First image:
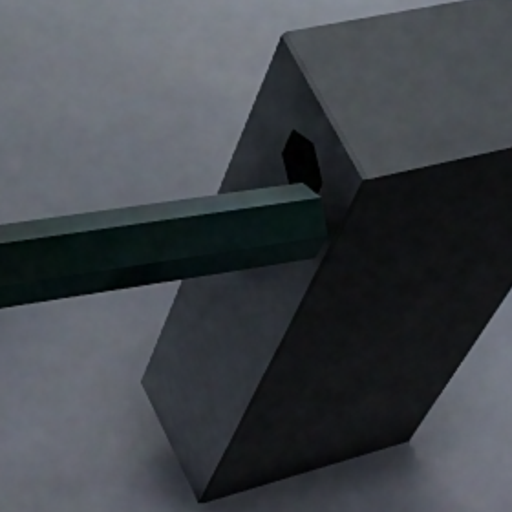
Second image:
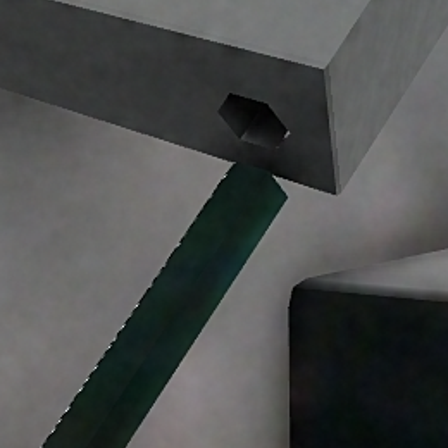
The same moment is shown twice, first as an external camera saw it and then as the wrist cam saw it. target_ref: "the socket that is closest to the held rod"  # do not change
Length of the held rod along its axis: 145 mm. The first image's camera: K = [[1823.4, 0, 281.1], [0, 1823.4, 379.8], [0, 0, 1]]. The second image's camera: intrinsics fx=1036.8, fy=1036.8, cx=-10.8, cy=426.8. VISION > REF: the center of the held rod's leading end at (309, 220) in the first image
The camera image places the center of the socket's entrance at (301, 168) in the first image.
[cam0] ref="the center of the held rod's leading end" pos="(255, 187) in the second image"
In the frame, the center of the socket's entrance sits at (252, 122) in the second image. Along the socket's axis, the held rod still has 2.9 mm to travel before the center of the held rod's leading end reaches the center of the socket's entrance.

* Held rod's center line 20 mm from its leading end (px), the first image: (133, 246)
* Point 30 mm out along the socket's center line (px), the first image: (44, 223)
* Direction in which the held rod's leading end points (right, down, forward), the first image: [0.88, -0.17, 0.44]
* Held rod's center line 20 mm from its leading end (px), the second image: (161, 327)
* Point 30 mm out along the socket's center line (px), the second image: (100, 351)
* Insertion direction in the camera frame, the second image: [0.55, -0.82, 0.17]
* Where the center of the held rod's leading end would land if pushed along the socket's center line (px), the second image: (268, 166)
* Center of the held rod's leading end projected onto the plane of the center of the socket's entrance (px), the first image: (333, 214)

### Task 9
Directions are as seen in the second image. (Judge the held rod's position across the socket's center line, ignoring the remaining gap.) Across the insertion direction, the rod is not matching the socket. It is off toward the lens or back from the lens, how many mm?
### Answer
Back from the lens, 5.9 mm.

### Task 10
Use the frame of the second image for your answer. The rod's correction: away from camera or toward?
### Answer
Toward the camera.

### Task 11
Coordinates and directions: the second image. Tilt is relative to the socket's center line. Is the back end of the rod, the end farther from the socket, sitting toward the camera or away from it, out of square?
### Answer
Toward the camera
